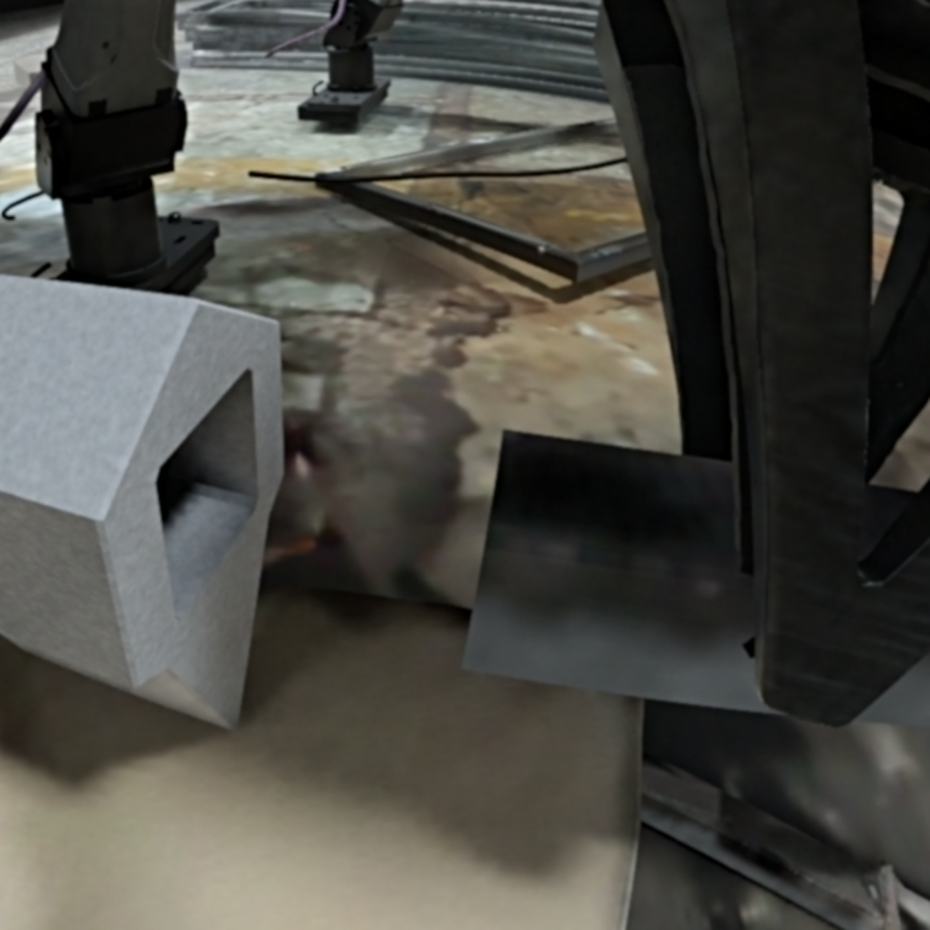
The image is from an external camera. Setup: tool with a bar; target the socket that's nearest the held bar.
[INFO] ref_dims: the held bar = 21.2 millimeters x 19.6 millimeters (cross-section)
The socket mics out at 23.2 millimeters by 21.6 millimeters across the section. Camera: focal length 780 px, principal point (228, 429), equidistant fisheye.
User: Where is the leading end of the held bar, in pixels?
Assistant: (484, 547)

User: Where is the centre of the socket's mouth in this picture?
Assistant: (214, 491)

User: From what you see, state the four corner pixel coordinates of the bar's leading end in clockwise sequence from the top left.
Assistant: (503, 424), (485, 539), (484, 552), (460, 674)

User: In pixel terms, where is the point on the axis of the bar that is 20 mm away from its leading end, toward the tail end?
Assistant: (655, 573)

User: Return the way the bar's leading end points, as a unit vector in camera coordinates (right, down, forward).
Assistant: [-0.93, -0.14, 0.35]

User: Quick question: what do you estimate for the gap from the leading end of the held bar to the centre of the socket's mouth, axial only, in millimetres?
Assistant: 30.5 mm

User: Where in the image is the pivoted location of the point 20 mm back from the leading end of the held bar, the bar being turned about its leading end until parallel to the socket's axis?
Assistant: (654, 584)

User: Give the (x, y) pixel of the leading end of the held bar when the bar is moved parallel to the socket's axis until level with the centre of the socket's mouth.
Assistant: (237, 489)

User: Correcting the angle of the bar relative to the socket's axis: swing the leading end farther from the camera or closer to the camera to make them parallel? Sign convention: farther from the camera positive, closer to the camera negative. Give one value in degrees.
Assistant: 2

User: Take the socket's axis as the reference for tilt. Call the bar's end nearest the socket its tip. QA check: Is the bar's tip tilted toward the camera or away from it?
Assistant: The tip is tilted 2° toward the camera.

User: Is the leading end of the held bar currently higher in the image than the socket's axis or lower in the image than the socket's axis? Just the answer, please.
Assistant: Higher

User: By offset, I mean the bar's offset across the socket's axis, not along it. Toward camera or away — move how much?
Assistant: 6.9 mm toward the camera.

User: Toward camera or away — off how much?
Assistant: 6.9 mm away from the camera.

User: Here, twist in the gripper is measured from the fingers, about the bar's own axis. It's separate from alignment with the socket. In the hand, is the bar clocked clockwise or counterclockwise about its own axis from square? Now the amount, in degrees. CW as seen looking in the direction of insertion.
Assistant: Counterclockwise, 21°

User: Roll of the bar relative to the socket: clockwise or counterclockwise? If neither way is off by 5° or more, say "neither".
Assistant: neither

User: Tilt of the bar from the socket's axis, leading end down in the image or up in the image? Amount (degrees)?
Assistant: Down, 4°

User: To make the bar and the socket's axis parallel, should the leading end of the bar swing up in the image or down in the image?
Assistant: Up
